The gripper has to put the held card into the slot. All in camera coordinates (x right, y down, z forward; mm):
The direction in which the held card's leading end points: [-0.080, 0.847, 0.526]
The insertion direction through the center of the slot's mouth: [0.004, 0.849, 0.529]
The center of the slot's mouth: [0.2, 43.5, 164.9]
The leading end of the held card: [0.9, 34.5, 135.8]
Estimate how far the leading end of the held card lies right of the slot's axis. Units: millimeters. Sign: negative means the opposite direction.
+0.9

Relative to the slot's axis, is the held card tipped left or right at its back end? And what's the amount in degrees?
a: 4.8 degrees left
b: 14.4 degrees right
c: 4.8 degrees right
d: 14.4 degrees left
c

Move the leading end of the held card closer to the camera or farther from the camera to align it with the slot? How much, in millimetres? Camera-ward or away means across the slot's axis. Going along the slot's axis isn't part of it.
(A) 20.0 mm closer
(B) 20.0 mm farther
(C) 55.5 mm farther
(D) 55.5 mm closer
B
